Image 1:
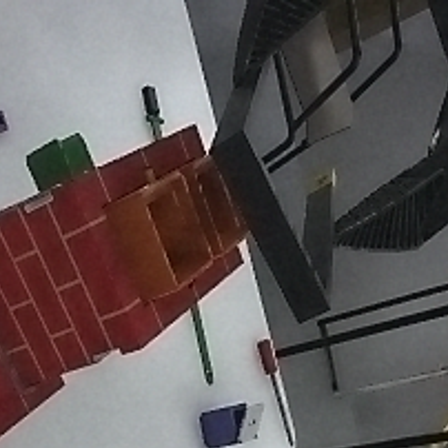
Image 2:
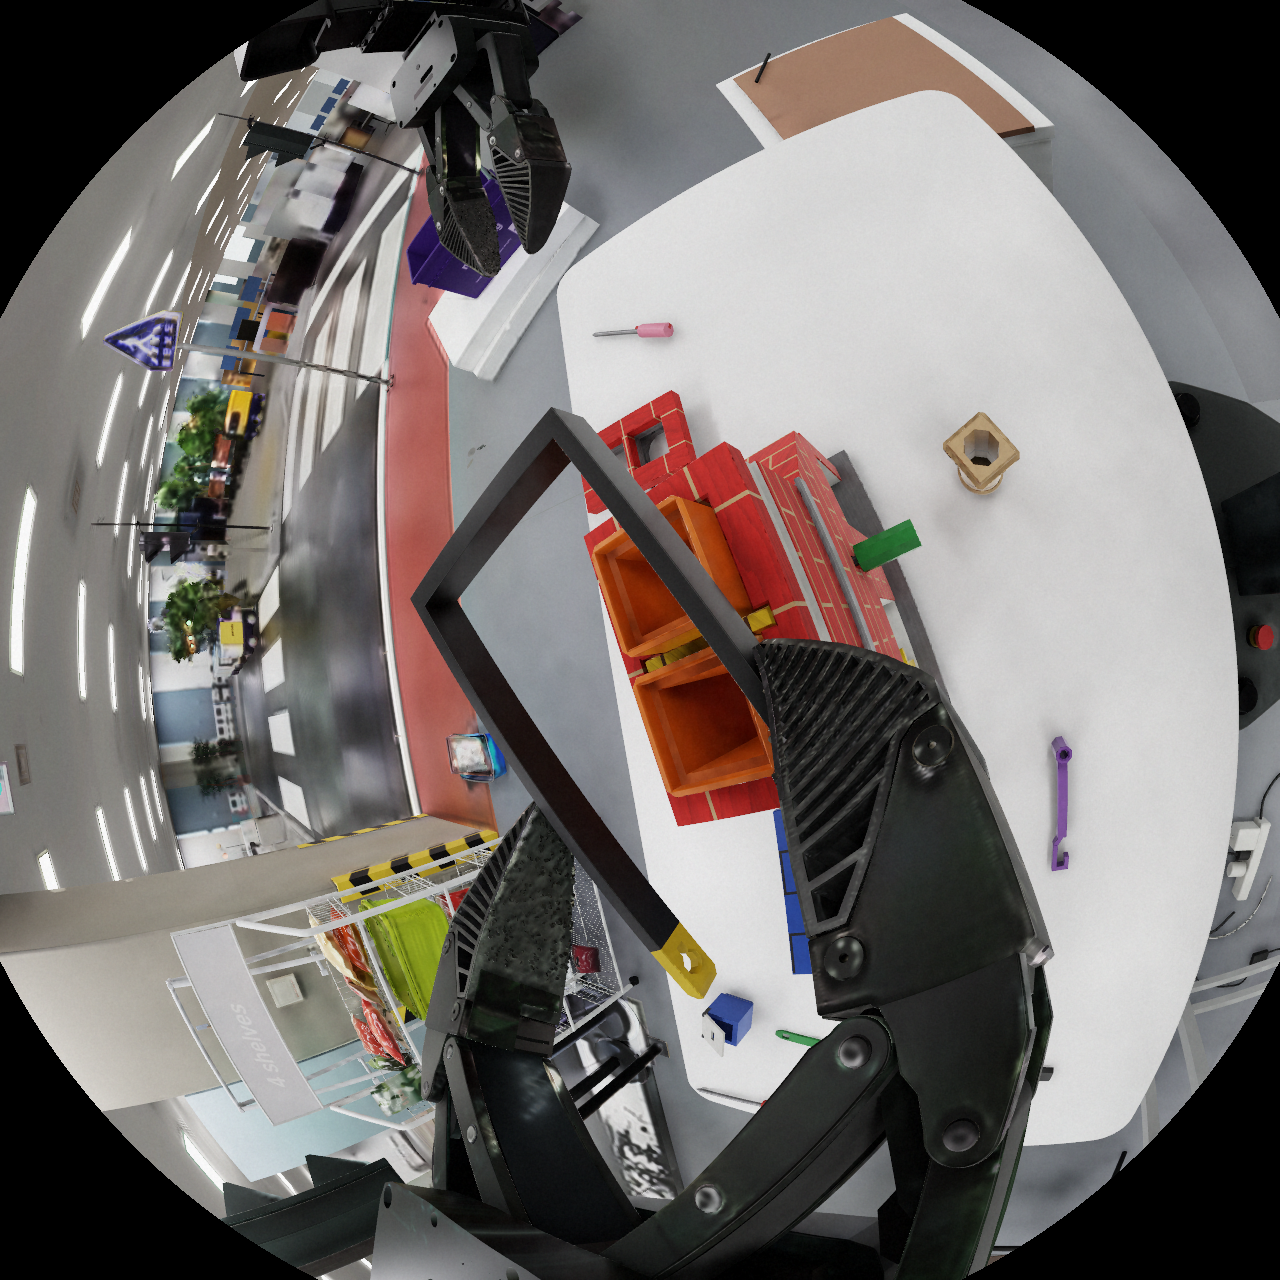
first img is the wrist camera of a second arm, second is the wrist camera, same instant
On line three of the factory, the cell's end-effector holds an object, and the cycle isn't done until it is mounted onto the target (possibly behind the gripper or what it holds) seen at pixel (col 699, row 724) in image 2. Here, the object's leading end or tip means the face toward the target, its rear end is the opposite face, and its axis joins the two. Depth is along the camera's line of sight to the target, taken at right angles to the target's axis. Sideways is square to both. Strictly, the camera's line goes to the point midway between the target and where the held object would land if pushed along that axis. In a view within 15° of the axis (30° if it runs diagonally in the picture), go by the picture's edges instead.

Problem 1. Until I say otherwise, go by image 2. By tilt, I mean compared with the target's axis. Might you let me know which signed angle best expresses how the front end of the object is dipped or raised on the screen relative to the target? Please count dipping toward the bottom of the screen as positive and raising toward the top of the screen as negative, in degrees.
-11.2°
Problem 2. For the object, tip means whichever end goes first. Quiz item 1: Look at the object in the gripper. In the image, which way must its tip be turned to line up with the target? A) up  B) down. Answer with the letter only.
B
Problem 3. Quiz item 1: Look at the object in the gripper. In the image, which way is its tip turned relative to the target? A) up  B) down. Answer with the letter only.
A
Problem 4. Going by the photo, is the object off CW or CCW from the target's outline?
It's off 12.8° CCW.
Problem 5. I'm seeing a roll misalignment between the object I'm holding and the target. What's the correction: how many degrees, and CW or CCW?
12.8° CW
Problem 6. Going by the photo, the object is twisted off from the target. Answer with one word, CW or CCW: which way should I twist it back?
CW
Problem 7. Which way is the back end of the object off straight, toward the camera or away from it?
Toward the camera, by 5.7°.
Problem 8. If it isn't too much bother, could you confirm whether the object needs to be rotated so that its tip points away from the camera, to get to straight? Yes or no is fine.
No
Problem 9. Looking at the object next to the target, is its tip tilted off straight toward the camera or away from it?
Its tip is tilted off away from the camera.
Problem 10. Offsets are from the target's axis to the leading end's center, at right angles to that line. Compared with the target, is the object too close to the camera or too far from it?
Too close
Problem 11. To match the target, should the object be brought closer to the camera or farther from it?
Farther
